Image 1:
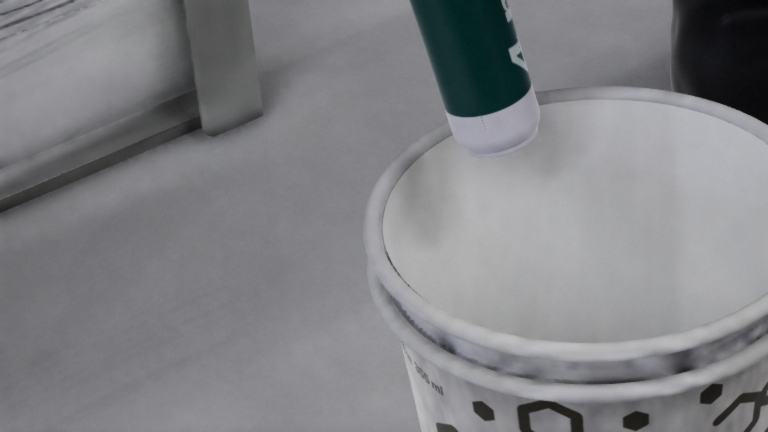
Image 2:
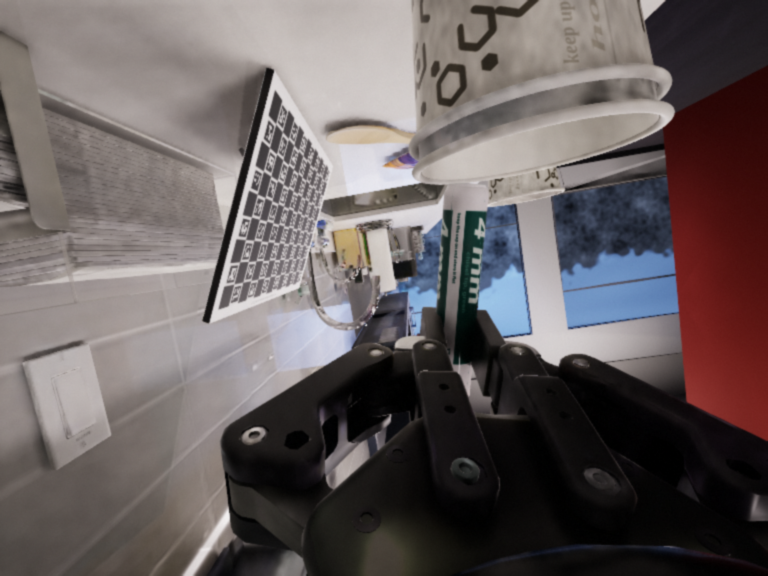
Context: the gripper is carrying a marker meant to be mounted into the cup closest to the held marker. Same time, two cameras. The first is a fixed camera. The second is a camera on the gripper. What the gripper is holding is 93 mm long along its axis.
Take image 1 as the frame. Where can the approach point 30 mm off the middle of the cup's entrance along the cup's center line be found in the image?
[588, 74]
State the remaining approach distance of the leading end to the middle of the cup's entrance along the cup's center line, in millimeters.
6 mm
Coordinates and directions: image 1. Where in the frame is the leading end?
[501, 138]
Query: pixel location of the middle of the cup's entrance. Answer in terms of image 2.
[527, 156]
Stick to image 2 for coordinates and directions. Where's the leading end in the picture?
[466, 184]
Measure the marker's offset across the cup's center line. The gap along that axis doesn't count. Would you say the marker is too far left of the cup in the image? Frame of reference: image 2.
Yes
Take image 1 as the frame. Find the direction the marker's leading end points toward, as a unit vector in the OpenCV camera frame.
[0.29, 0.83, 0.47]
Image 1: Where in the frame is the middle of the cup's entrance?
[592, 207]
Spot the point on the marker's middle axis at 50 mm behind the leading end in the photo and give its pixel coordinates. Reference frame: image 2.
[456, 303]
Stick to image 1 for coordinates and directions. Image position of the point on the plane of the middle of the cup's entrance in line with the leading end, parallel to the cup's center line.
[502, 163]
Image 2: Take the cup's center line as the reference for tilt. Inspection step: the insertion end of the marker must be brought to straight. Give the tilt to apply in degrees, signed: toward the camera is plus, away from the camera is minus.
-4°
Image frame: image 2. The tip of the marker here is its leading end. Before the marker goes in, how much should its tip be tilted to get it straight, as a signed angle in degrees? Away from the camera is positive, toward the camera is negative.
+4°
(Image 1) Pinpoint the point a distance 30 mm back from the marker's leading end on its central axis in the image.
[459, 5]
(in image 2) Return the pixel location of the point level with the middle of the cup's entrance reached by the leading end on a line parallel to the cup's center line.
[464, 169]
